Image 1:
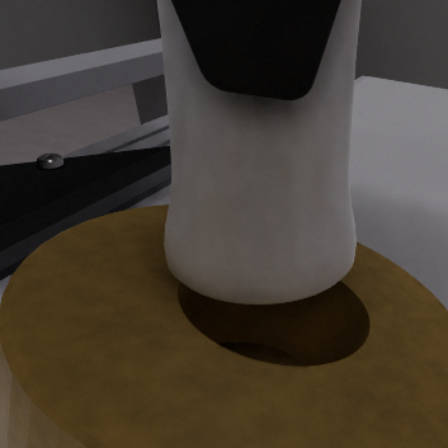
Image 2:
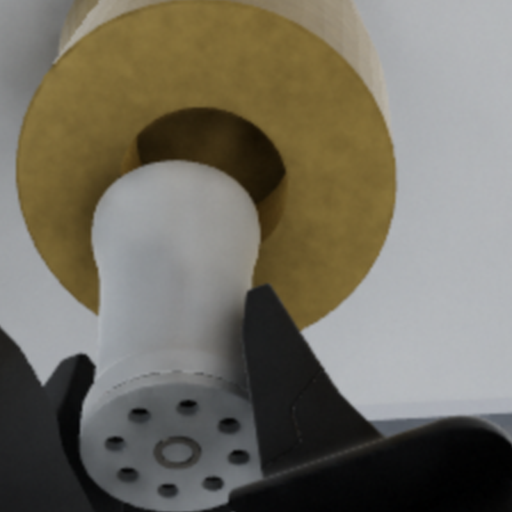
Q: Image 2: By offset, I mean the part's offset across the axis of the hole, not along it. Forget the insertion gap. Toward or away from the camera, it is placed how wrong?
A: Too far away from the camera
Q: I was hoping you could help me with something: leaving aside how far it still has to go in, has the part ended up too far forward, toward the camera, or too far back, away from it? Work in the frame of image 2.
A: back
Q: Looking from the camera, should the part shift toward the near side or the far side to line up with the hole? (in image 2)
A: Near side
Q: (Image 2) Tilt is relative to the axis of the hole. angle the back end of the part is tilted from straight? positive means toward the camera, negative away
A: -11°
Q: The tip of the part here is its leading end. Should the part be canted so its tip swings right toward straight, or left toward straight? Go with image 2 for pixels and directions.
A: Right
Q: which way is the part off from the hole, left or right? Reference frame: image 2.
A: left
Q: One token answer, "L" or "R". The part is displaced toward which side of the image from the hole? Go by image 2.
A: L
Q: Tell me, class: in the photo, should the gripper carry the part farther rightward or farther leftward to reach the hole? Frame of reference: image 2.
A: It should carry it farther rightward.
